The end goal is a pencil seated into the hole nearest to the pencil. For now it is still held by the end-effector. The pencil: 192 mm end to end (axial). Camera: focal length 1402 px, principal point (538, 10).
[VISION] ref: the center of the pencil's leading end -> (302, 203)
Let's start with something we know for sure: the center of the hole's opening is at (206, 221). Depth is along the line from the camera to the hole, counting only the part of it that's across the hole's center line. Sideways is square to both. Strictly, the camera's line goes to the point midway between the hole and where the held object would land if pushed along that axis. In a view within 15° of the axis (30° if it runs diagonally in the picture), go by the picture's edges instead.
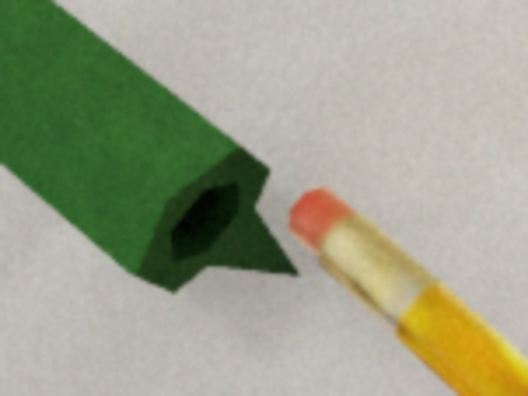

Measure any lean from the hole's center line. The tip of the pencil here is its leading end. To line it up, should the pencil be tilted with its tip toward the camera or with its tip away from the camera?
Tilt it 3° with its tip away from the camera.

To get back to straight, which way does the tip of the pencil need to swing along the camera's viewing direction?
Away from the camera

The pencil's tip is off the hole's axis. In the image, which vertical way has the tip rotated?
Up
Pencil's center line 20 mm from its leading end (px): (425, 315)
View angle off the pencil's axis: 69°
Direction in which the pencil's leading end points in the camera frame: [-0.74, -0.59, 0.32]
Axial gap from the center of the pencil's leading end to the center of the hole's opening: 8.2 mm
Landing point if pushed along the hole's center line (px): (252, 164)
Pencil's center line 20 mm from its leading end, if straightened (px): (431, 303)
